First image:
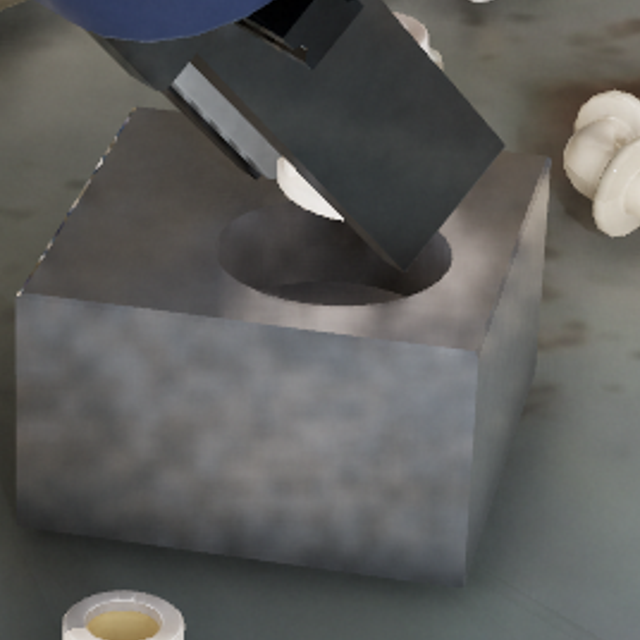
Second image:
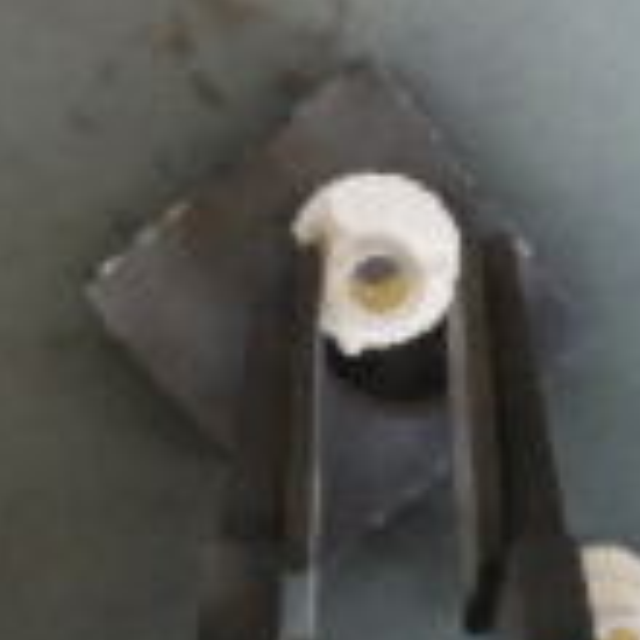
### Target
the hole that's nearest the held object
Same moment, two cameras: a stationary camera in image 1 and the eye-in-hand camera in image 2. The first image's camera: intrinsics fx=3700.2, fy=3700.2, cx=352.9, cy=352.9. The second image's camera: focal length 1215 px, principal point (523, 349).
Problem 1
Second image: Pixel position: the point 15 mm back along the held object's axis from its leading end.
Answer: (377, 280)
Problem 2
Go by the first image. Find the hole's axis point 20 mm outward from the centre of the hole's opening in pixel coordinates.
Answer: (340, 94)
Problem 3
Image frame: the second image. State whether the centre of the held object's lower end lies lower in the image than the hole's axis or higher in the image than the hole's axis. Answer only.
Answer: higher
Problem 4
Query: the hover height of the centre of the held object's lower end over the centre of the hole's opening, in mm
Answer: 5.4 mm
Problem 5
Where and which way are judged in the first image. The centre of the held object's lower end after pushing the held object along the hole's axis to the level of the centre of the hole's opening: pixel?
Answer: (376, 214)
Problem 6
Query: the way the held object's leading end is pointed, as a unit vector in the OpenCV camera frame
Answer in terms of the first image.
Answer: [0.03, 0.85, 0.53]
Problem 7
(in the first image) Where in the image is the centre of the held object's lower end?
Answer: (378, 174)
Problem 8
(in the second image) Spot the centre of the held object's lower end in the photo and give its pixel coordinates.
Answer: (375, 258)
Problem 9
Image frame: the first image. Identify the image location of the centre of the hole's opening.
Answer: (333, 251)
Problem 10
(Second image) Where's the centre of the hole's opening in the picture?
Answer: (406, 325)
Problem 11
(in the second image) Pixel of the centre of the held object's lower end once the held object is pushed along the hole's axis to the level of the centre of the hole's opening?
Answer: (374, 255)
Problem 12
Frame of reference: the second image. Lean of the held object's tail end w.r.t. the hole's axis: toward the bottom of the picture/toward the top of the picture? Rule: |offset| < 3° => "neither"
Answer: down
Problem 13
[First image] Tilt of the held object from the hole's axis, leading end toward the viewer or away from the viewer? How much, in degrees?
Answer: away, 4°
